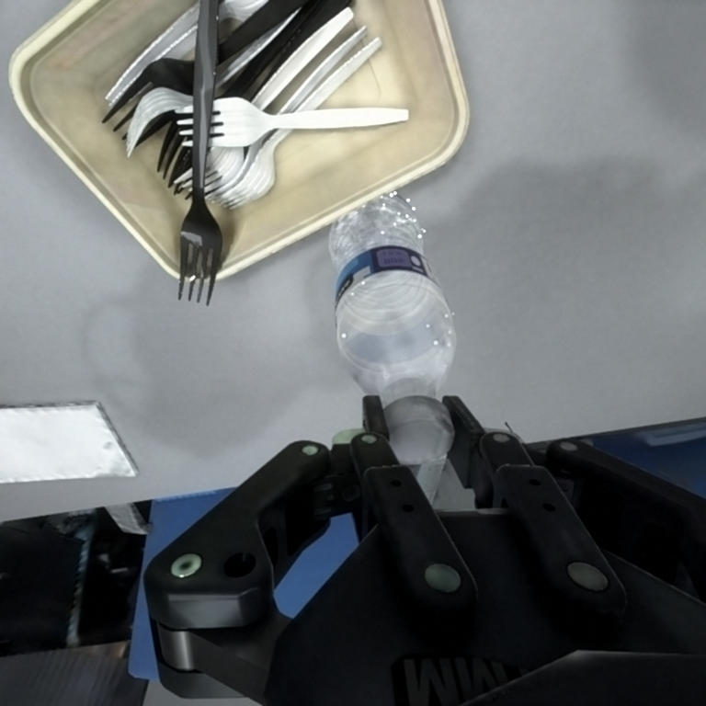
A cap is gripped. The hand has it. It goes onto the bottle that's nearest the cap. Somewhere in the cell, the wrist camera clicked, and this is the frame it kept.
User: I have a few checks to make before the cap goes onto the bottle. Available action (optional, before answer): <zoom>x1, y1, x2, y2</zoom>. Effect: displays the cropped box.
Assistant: <zoom>350, 360, 480, 490</zoom>
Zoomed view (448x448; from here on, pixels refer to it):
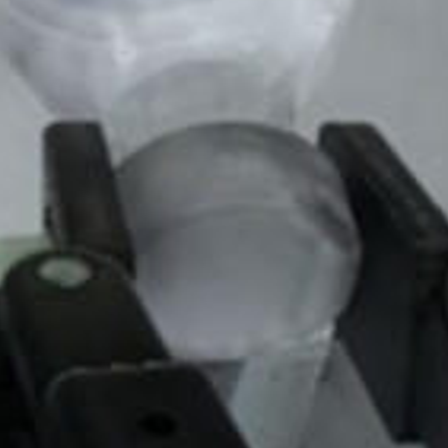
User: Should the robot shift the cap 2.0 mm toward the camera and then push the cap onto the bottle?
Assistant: No. That move goes the wrong way. Shift the cap 2.0 mm away from the camera. Then guide it straight on.
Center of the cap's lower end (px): [216, 204]
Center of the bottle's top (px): [212, 182]
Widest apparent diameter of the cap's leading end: 251 px
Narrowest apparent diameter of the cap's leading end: 163 px
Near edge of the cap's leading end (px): [198, 119]
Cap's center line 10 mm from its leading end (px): [229, 272]
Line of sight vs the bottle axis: 50 degrees
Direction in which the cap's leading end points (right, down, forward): [-0.03, -0.64, 0.77]
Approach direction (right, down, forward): [-0.05, -0.64, 0.76]
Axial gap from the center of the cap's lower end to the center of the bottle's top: 5.1 mm
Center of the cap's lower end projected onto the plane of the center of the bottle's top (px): [209, 171]
